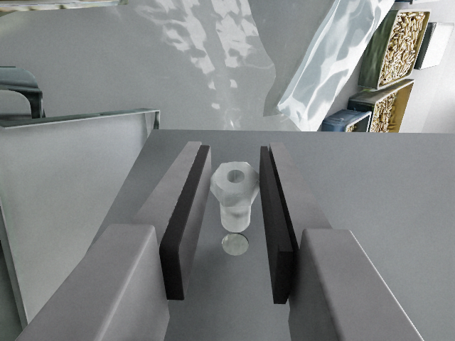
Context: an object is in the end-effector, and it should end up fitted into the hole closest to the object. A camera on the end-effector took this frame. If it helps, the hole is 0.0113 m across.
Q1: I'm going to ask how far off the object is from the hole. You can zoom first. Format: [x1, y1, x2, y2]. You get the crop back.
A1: [170, 120, 330, 280]
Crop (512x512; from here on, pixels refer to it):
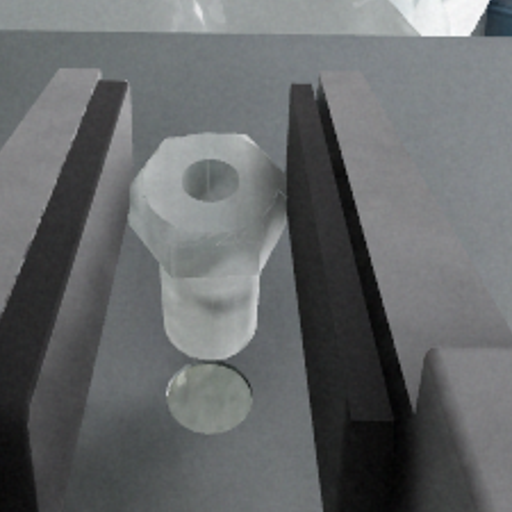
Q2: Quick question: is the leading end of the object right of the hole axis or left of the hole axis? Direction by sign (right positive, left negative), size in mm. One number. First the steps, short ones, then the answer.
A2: Leading end at (210, 322), hole at (209, 395)
Gap along the axis ≈ 15.3 mm
Pushed straight in, it lands at (209, 397)
Its miss has a component of 0.2 px right
Scale that way ≈ 7.58 px/mm
Offset = 0.2 / 7.58 = 0.0 mm
So: 0.0
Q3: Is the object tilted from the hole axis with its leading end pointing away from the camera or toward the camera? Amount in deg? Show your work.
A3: If it were straight, the object would be seen about 39° from end-on
It's seen about 33° from end-on
Its tail end leans 39 - 33 = 6° toward the camera, so its leading end points away from the camera
So: 6 deg away
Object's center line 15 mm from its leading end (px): (210, 244)
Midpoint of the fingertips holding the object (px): (208, 136)
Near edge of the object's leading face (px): (209, 363)
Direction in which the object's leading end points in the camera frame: [0.02, 0.70, 0.71]
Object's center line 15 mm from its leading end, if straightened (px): (210, 234)
